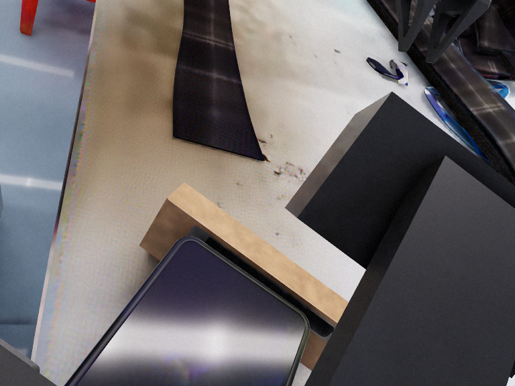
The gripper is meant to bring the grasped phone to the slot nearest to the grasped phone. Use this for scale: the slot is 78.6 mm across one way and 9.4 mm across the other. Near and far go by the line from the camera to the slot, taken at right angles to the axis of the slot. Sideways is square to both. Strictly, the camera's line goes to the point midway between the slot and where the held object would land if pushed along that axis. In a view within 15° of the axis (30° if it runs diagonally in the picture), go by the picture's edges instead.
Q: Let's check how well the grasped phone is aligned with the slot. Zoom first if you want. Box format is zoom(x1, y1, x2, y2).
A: zoom(70, 106, 350, 386)
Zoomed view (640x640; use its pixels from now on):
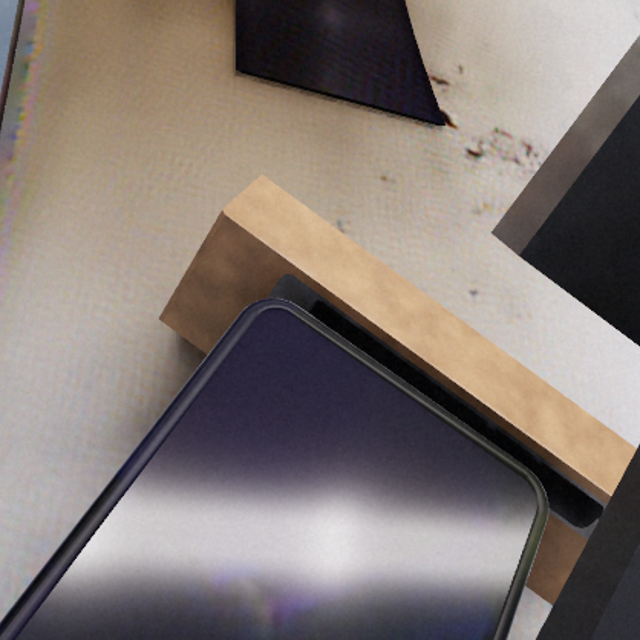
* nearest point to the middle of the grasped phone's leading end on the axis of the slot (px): [447, 424]

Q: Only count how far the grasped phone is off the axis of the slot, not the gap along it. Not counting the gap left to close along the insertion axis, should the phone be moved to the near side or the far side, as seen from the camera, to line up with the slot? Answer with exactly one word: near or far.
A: far

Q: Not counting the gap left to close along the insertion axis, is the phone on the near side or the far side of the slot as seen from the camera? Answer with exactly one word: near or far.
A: near
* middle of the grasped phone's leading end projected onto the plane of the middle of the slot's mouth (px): [411, 385]

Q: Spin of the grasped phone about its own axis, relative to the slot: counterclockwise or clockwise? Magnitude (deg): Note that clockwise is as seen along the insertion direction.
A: clockwise, 0.8 degrees

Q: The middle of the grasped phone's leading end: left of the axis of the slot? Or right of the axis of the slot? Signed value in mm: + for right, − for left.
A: -11

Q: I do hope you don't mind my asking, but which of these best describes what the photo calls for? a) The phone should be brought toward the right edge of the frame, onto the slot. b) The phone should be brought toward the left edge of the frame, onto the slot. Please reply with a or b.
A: a
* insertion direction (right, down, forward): [0.29, -0.42, 0.86]
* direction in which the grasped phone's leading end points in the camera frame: [0.37, -0.58, 0.73]
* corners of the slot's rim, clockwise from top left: [316, 297], [608, 509], [582, 531], [297, 324]
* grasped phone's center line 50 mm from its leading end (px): [297, 596]
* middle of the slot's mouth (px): [451, 416]

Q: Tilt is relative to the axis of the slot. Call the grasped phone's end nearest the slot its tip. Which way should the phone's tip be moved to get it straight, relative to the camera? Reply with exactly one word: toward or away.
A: away
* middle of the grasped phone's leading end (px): [407, 392]

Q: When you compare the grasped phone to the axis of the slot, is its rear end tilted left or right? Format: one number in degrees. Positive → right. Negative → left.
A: -0.8

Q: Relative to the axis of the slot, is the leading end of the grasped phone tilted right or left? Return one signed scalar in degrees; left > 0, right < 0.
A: -0.8
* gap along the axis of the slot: 3 mm
